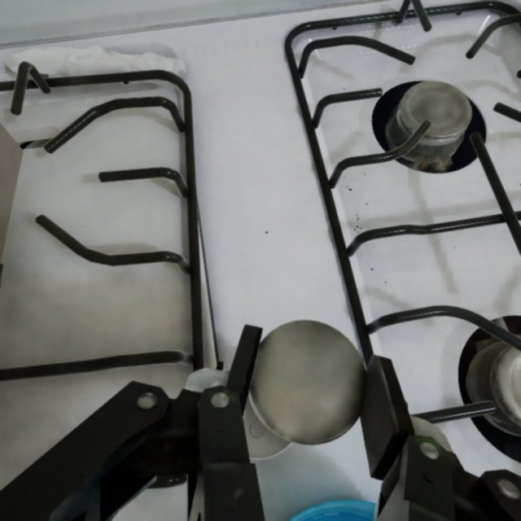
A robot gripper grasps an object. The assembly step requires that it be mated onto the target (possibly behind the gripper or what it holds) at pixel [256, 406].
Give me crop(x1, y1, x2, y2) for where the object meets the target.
crop(150, 260, 410, 520)
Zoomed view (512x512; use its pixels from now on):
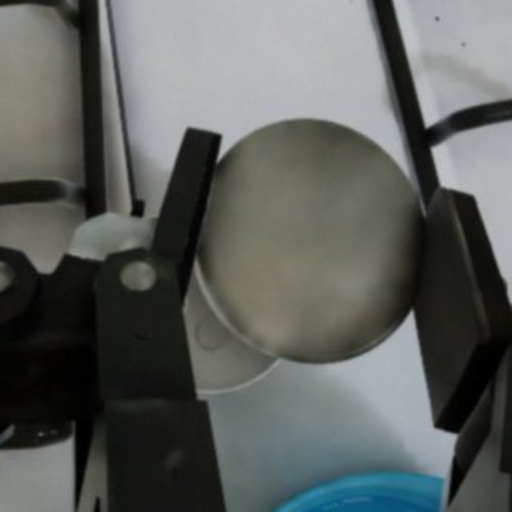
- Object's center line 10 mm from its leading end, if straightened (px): (305, 238)
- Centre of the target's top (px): (210, 288)
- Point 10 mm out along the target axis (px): (210, 288)

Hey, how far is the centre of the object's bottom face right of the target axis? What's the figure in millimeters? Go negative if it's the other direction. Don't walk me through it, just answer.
18.4
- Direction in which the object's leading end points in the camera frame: [-0.09, 0.40, 0.91]

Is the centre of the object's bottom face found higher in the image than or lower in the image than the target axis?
Higher

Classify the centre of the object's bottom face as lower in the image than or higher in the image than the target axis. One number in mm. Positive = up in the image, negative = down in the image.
9.2
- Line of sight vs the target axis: 1 degree
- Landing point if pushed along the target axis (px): (297, 241)

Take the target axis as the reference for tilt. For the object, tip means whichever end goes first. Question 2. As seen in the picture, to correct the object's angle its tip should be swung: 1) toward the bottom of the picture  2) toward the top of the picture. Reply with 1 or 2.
2
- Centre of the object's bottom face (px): (299, 240)

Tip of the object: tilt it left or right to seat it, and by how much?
Right by 5°
